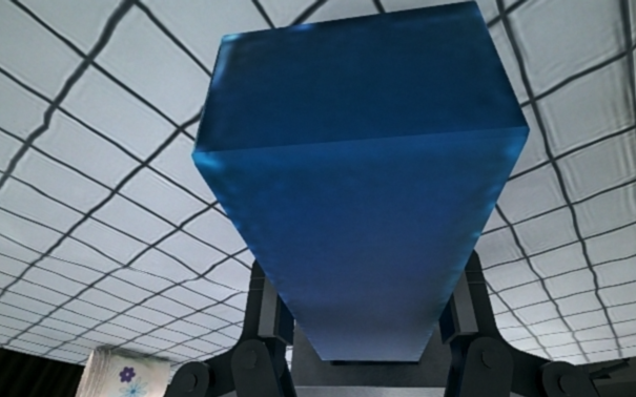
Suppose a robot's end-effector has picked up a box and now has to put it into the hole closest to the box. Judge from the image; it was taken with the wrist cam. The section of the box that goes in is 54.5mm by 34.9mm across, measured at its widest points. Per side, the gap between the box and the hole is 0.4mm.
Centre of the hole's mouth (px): (372, 335)
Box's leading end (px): (367, 328)
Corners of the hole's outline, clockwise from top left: (329, 309), (412, 307), (421, 364), (328, 365)
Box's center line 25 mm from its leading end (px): (365, 315)
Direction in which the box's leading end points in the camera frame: [0.12, 0.58, 0.80]
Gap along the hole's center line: 19.0 mm
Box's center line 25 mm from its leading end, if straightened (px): (365, 310)
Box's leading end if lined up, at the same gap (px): (371, 323)
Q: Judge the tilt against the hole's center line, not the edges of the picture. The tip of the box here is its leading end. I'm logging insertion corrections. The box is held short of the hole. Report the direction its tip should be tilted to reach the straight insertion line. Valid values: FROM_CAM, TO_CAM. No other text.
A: TO_CAM
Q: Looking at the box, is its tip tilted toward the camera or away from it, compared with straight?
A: away
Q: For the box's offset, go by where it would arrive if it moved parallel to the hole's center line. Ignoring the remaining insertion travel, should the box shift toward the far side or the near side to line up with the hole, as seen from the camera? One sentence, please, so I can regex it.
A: It should shift toward the far side.
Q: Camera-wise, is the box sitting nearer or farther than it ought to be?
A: nearer
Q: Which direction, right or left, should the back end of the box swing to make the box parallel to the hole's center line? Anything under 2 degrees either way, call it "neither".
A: neither
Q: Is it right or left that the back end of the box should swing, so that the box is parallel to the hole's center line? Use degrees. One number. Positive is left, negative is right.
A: 0
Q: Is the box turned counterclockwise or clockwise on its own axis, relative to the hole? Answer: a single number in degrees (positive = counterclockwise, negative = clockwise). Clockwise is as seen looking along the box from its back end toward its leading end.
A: -1
